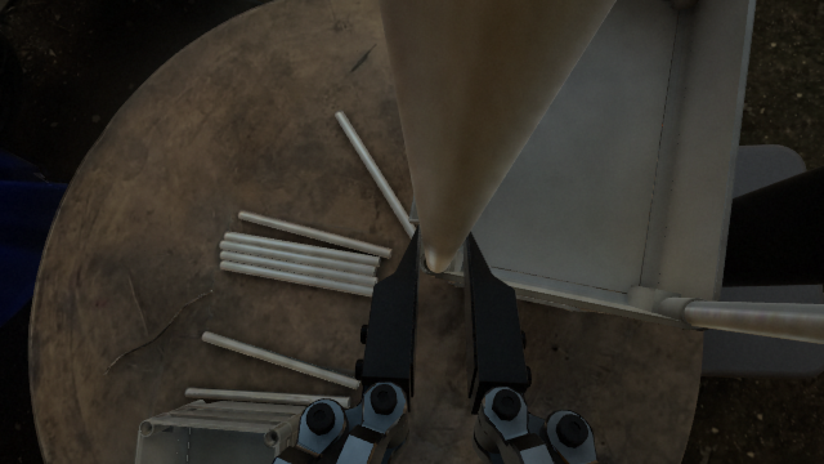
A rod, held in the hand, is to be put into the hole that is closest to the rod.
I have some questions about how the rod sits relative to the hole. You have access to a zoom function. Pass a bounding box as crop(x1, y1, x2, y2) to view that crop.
crop(380, 200, 510, 330)
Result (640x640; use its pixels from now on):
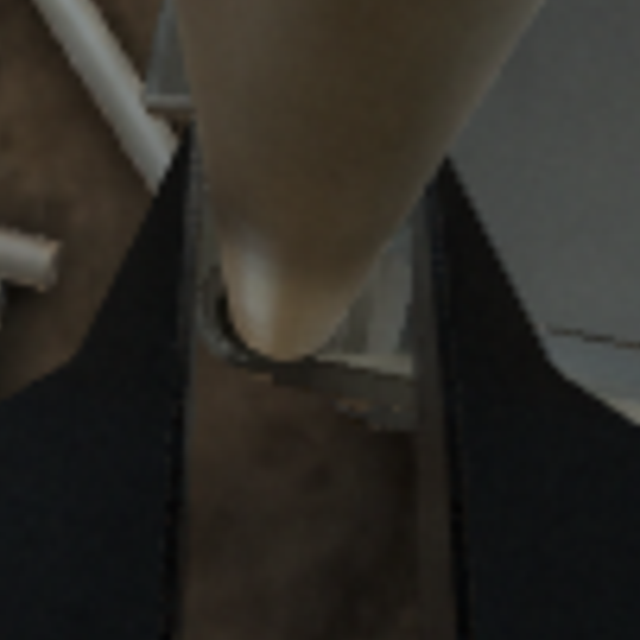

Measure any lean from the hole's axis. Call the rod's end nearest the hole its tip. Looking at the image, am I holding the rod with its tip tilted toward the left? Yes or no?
Yes

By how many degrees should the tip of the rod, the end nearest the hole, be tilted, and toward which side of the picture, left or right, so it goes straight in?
5.7° to the right
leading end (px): x=285, y=302
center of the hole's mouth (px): x=261, y=300
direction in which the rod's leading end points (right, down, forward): [0.05, 0.14, 0.99]
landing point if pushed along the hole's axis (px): x=287, y=303
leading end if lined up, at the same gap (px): x=259, y=299
